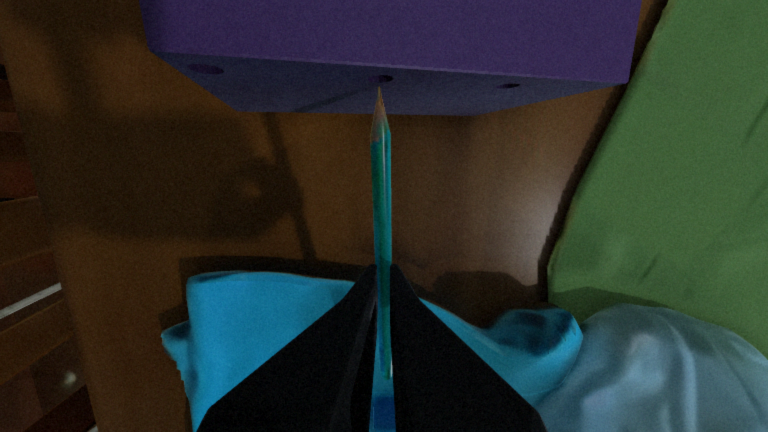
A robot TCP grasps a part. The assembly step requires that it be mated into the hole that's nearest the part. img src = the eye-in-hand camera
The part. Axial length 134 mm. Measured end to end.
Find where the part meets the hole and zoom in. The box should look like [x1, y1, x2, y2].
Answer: [300, 50, 430, 180]
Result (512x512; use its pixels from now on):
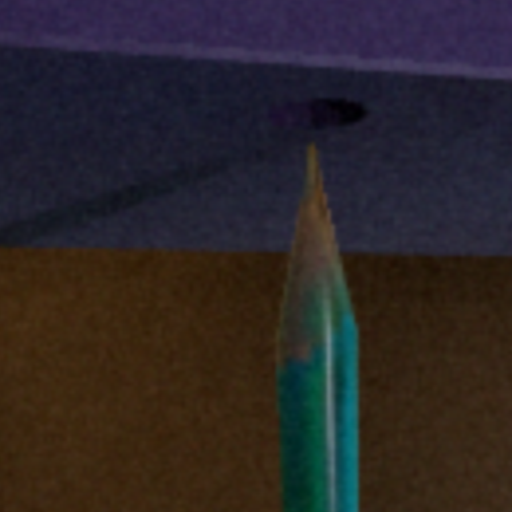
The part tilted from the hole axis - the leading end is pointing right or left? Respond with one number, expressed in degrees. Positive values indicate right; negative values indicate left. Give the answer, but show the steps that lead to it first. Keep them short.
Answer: Leading end at x=311, y=143
20 mm back along its center line: x=318, y=410
If it were straight, that would be at x=317, y=419
The difference has a component of 0.6 px right
At about 12.42 px/mm, that's 0.6 / 12.42 = 0.0 mm
Its back end leans asin(0.0 / 20) = 0° that way
Final answer: 0
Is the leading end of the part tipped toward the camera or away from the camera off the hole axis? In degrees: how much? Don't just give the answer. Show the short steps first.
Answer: If it were straight, the part would be seen about 78° from end-on
It's seen about 92° from end-on
Its back end leans 92 - 78 = 14° away from the camera, so its leading end points toward the camera
Final answer: toward, 14 degrees
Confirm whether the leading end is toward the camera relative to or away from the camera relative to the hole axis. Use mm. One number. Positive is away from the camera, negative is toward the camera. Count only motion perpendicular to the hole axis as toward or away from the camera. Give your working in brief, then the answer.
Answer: Leading end at x=311, y=143, hole at x=315, y=114
Gap along the axis ≈ 0.9 mm
Pushed straight in, it lands at x=311, y=130
Its miss has a component of 16.1 px away from the camera
Scale that way ≈ 3.44 px/mm
Offset = 16.1 / 3.44 = 4.7 mm
Final answer: +4.7
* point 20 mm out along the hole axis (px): x=321, y=407
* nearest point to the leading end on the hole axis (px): x=315, y=128
